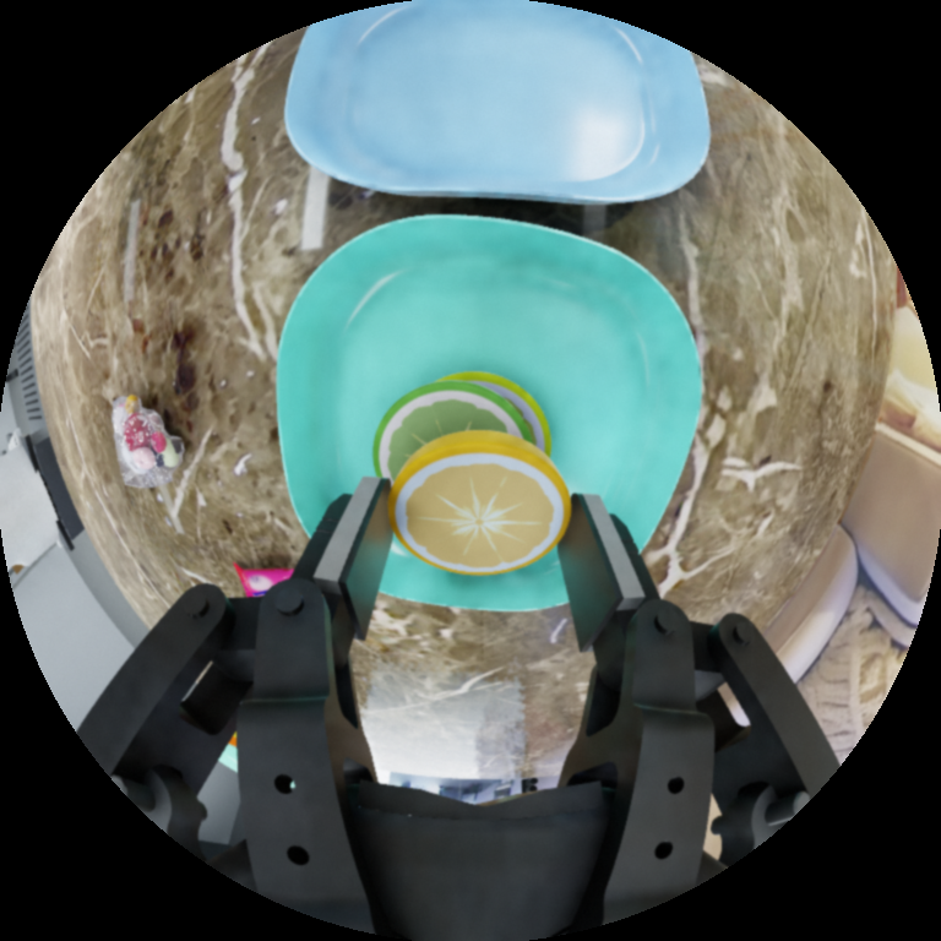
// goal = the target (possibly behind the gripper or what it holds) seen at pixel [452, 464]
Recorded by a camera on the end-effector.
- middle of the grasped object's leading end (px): (479, 502)
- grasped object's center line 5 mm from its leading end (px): (479, 514)
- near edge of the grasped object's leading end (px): (488, 428)
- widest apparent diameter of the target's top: 164 px
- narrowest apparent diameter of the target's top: 146 px
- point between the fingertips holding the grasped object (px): (479, 522)
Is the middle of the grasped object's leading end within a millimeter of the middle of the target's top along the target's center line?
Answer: no
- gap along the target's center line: 9.2 mm
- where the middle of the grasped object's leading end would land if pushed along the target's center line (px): (479, 486)
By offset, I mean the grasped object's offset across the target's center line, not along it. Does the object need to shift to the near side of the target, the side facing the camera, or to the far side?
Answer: near
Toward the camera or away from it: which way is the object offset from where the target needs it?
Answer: Away
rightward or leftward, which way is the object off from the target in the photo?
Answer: rightward
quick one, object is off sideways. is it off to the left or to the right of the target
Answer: to the right
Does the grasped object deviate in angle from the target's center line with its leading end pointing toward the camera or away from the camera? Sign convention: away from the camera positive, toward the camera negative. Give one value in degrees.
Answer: -9.9
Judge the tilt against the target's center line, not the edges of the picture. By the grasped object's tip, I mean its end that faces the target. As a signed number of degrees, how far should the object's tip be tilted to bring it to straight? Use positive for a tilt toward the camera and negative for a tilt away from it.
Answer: -9.9°
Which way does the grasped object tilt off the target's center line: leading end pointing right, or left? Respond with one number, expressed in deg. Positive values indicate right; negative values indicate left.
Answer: -1.0
